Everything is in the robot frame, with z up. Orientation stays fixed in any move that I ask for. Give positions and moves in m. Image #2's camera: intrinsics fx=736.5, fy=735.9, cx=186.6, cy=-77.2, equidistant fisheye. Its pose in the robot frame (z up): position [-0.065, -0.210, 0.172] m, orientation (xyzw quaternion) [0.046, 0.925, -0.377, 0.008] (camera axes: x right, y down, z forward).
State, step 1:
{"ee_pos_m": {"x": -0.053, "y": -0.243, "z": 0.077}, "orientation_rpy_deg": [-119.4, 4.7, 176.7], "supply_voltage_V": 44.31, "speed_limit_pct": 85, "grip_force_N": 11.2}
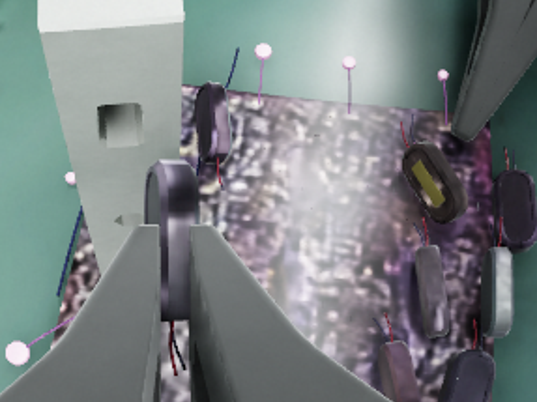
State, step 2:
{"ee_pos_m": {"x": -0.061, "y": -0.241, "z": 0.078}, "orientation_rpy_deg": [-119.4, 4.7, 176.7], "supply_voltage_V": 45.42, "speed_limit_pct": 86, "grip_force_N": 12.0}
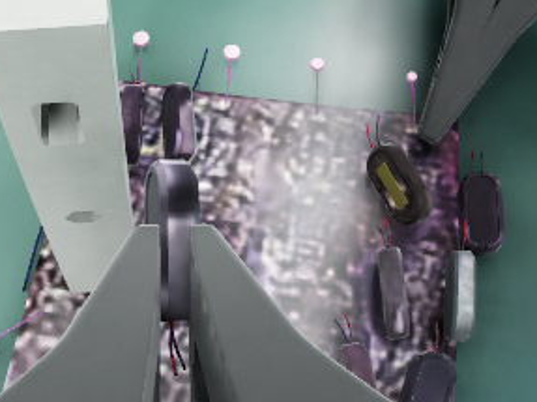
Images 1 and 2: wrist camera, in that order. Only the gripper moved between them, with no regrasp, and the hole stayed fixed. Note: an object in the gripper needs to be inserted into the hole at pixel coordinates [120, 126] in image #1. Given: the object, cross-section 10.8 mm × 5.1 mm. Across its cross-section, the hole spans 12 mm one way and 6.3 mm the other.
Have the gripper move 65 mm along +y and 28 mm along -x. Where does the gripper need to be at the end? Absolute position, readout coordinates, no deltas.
{"x": -0.089, "y": -0.176, "z": 0.078}
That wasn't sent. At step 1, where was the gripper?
{"x": -0.053, "y": -0.243, "z": 0.077}
